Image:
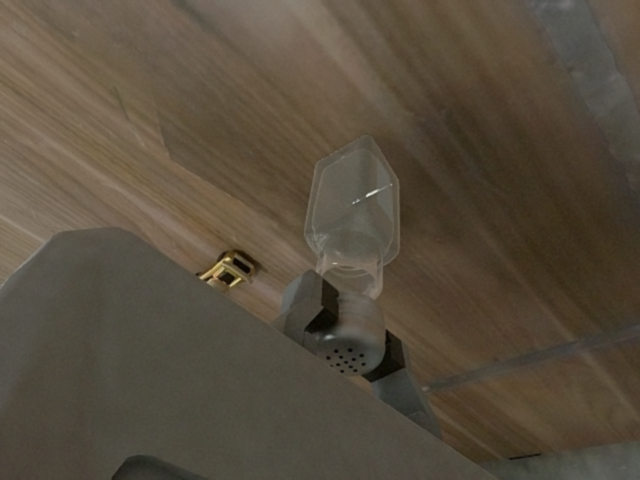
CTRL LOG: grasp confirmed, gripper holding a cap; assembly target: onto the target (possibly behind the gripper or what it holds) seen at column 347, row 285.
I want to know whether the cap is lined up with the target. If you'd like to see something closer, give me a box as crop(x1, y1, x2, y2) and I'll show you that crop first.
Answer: crop(260, 200, 450, 390)
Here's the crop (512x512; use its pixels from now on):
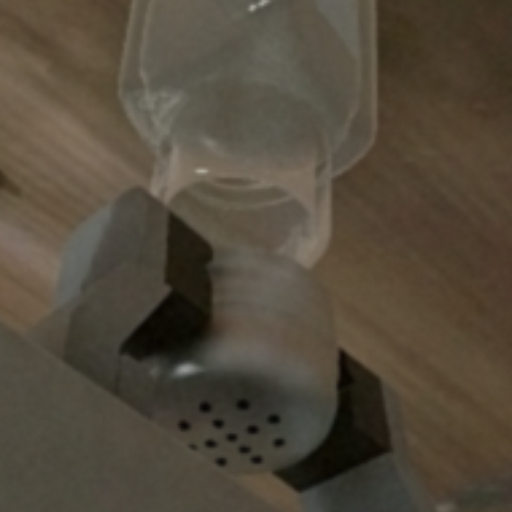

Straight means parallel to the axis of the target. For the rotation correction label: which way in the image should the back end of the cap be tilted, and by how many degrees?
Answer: Left, 3°

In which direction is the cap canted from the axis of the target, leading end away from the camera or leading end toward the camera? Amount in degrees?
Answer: 6° away

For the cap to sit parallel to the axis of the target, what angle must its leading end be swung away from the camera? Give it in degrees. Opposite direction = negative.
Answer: -6

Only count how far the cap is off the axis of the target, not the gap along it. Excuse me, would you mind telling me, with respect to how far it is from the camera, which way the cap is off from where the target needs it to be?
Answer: Too far from the camera

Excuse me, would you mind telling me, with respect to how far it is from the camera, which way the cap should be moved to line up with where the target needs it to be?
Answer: Nearer the camera

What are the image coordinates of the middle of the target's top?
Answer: (237, 230)

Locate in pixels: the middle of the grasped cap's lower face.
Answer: (233, 318)

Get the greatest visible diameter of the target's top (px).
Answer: 185

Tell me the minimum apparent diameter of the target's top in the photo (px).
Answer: 121

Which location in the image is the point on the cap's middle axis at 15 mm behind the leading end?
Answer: (232, 394)

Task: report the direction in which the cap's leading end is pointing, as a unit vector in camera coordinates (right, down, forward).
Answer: [0.07, -0.60, 0.80]

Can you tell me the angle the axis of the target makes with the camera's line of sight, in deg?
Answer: 49

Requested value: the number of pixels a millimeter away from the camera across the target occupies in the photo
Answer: 4.1

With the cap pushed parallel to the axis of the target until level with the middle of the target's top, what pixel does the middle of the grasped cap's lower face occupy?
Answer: (236, 273)
